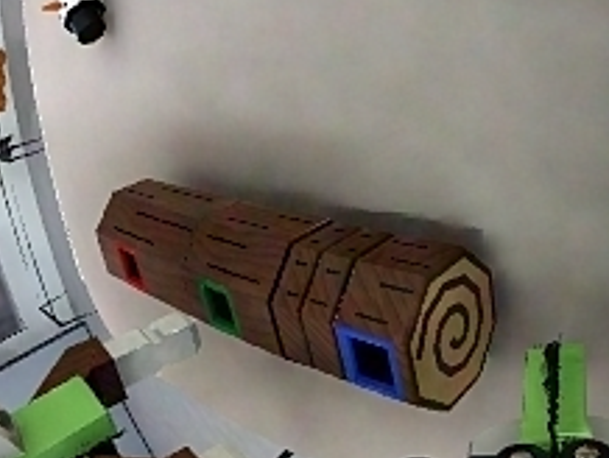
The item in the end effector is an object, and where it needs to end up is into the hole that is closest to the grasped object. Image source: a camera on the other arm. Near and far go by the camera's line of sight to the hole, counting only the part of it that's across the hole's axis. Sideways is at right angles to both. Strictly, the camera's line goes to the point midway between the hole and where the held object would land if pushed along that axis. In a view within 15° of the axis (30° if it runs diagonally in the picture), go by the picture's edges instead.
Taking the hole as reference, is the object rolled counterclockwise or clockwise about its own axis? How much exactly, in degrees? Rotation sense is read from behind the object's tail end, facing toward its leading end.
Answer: Can't tell exactly from this view: probably between 19.0° clockwise and 19.0° counterclockwise. I'd look again from closer, or from another side.

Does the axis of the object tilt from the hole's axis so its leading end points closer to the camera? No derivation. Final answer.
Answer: yes

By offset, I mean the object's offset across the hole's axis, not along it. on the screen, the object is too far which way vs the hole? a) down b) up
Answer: a

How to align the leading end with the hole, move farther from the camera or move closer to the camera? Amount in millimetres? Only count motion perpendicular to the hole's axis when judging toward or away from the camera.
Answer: Can't tell exactly from this view: somewhere between 12.0 mm closer and 2.0 mm closer. I'd look again from closer, or from another side.

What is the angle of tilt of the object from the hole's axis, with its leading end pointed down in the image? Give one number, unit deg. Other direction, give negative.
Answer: 5.8

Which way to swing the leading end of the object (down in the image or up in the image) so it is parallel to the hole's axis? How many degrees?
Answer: 5.8° up
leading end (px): x=193, y=329
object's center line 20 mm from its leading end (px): x=146, y=351
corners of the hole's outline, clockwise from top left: x=202, y=286, x=225, y=295, x=235, y=330, x=213, y=320
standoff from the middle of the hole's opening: 10.4 mm
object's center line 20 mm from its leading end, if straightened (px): x=150, y=355
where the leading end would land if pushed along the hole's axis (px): x=215, y=316
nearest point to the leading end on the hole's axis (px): x=196, y=321
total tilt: 8.2°
